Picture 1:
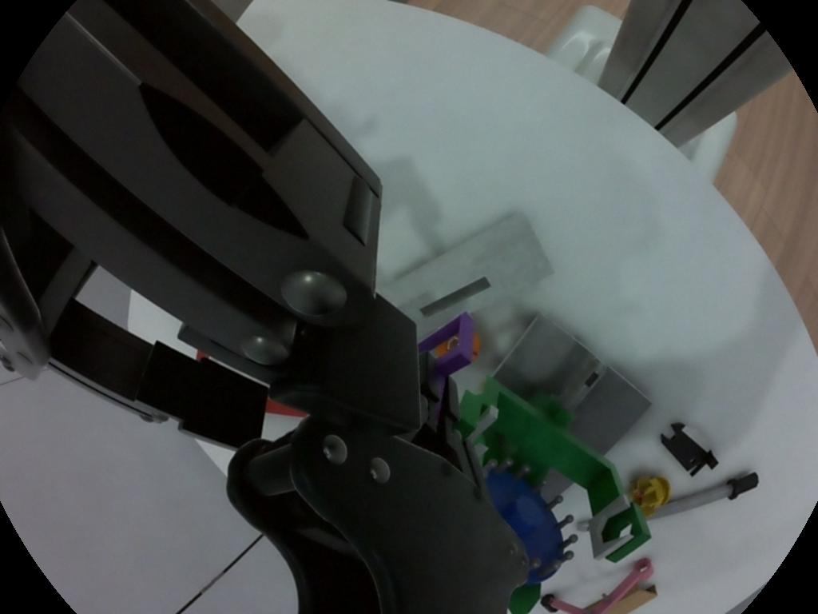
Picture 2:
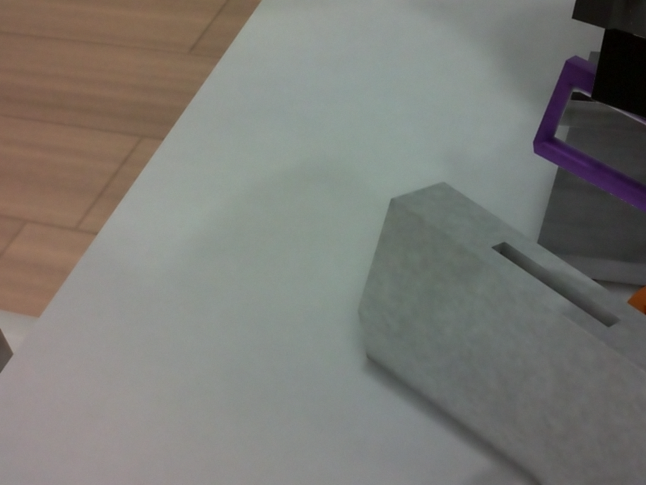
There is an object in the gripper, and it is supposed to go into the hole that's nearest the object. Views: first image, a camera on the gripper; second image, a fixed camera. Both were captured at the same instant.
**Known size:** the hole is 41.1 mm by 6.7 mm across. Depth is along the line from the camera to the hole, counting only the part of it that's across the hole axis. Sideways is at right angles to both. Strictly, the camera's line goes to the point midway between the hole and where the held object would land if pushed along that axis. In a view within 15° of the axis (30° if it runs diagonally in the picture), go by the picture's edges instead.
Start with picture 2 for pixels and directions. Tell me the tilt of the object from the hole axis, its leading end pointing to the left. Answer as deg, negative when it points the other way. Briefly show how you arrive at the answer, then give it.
Leading end at (601, 185)
20 mm back along its center line: (631, 117)
If it were straight, that would be at (629, 116)
The difference has a component of 2.6 px to the right
At about 4.15 px/mm, that's 2.6 / 4.15 = 0.6 mm
Its rear end leans asin(0.6 / 20) = 2° that way, so its leading end points to the left
=> 2

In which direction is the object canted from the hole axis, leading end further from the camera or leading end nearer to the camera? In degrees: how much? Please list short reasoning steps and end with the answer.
If it were straight, the object would be seen about 65° from end-on
It's seen about 65° from end-on
Its rear end leans 65 - 65 = 0°
=> 0°

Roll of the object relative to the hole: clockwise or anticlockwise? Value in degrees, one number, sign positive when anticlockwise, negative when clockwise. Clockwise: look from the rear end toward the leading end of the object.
11

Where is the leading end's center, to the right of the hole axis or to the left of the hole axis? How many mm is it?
Right, 1.8 mm

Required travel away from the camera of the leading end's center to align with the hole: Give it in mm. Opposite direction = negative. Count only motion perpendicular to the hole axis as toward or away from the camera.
6.1

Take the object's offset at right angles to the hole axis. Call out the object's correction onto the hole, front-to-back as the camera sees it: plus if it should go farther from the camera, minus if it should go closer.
+6.1 mm
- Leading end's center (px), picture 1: (434, 335)
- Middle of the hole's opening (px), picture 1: (454, 298)
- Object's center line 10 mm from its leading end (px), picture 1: (431, 351)
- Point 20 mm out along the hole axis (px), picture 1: (451, 320)
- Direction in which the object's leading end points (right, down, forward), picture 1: [0.20, -0.56, 0.80]
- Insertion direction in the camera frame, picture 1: [0.18, -0.54, 0.82]
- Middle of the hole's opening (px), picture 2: (554, 282)
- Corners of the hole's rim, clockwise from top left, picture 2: (490, 247), (504, 241), (621, 320), (608, 327)
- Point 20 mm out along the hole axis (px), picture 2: (578, 222)
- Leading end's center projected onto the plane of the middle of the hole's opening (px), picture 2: (556, 295)
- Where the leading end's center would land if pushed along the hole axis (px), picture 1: (442, 294)
